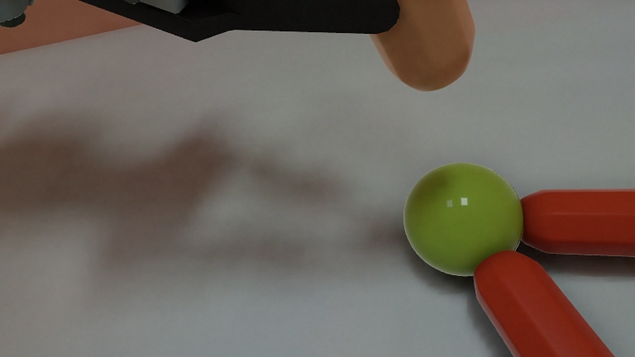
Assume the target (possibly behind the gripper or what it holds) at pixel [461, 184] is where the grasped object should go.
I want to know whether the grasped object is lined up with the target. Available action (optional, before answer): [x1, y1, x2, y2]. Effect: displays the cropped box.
[340, 0, 610, 270]
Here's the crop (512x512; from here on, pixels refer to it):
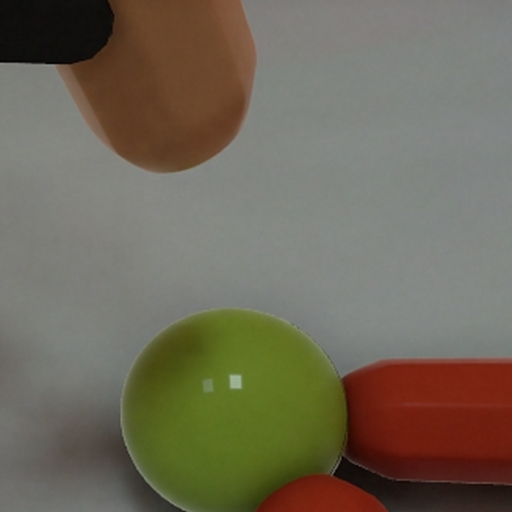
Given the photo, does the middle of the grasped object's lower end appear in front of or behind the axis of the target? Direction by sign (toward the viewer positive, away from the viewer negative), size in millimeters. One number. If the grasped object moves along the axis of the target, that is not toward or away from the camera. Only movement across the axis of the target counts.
-3.6
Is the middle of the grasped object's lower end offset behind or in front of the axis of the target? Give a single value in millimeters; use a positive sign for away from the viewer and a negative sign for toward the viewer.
3.6
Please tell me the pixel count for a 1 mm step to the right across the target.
7.3
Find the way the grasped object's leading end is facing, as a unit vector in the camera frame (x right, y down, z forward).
[0.52, 0.59, 0.62]
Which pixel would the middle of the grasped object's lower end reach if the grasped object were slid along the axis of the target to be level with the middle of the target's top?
(249, 331)
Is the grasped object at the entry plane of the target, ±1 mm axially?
No
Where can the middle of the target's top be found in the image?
(230, 349)
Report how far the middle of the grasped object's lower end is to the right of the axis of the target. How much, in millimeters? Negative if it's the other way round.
2.5
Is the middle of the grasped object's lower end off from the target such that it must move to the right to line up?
No
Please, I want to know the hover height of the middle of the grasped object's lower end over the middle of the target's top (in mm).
10.7 mm
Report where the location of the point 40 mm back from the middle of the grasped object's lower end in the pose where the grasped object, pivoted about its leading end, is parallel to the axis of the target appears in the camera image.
(266, 3)
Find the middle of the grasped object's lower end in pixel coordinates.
(252, 282)
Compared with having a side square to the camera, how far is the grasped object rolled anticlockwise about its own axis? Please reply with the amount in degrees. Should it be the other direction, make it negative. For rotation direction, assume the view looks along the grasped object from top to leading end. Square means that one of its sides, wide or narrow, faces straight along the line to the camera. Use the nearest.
18.1
